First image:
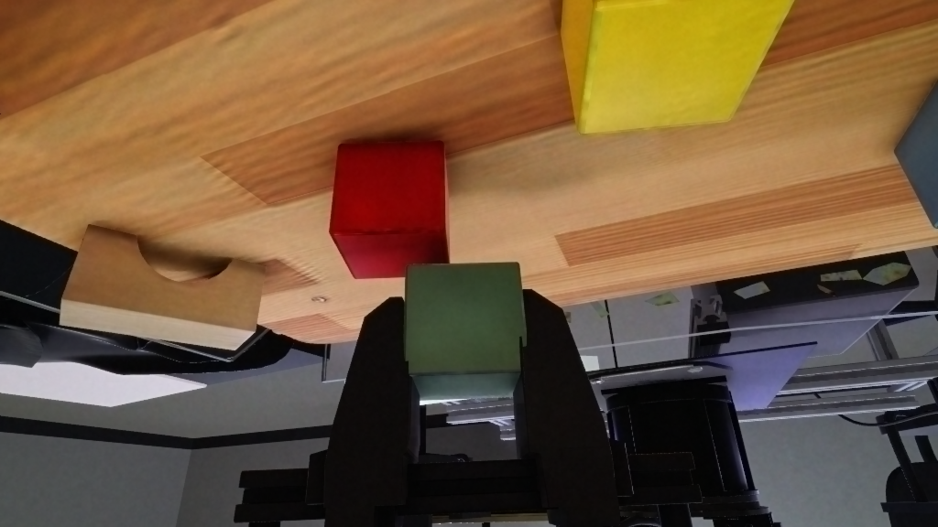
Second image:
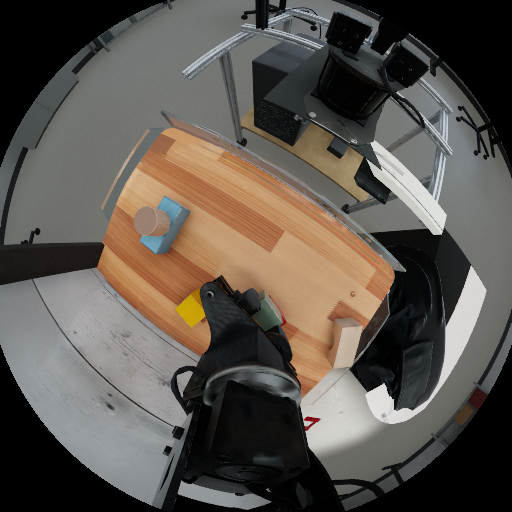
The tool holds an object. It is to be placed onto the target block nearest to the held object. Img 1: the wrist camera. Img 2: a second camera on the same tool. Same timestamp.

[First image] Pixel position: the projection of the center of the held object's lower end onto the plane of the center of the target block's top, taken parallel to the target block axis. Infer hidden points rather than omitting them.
[461, 260]

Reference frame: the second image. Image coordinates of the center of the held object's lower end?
[259, 308]

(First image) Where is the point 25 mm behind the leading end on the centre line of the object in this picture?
[465, 374]

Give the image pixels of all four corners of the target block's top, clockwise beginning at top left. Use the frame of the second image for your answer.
[248, 317], [271, 302], [287, 323], [264, 337]

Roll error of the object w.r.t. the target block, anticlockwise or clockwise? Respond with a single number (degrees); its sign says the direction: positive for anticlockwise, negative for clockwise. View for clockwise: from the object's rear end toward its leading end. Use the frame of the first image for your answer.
-2

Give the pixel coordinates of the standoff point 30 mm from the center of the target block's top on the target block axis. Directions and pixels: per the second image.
[269, 333]

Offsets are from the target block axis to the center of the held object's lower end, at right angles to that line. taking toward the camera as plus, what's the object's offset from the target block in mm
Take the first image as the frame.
-1.1 mm

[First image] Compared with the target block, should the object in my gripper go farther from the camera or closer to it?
It should go closer to the camera.

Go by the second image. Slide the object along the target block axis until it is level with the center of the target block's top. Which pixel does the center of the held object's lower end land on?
[259, 305]

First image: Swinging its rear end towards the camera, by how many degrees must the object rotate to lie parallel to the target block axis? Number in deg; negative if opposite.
-1

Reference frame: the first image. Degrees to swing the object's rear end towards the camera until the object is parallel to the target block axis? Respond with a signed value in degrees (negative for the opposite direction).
-1

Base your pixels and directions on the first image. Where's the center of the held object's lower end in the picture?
[462, 285]

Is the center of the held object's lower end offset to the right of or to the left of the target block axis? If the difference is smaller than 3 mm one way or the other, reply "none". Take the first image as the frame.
Right

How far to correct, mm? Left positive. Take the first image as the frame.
18.9 mm

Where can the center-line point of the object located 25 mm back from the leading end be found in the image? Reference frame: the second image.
[259, 318]

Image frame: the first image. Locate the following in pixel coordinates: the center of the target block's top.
[394, 257]

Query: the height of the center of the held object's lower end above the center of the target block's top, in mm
8.0 mm

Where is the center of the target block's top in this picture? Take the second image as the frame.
[268, 320]

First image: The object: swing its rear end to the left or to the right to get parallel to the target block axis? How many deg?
0°

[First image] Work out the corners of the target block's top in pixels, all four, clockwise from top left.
[326, 233], [445, 229], [450, 277], [352, 281]
